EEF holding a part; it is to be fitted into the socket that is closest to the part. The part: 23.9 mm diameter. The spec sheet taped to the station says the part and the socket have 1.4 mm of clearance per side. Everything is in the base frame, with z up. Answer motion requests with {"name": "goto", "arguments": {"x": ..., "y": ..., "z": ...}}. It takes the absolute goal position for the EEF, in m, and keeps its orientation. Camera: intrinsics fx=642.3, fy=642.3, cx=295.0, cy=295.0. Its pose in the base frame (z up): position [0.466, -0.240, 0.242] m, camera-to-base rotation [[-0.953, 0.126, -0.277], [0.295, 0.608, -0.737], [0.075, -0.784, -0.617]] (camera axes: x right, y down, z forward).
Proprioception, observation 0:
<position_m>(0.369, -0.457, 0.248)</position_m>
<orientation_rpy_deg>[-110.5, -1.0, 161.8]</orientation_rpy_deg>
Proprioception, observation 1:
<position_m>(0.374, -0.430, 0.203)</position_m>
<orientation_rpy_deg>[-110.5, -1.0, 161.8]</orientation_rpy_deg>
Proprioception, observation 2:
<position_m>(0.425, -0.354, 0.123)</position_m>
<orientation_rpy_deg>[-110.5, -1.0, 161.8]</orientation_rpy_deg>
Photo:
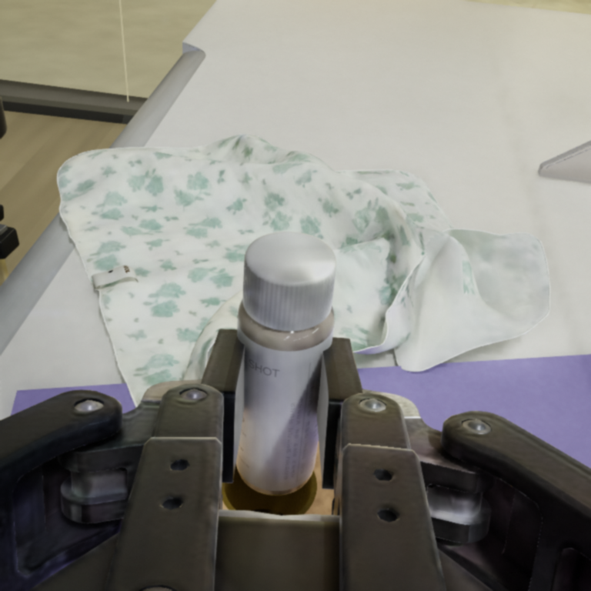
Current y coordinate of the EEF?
-0.354 m
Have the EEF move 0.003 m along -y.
{"name": "goto", "arguments": {"x": 0.425, "y": -0.357, "z": 0.123}}
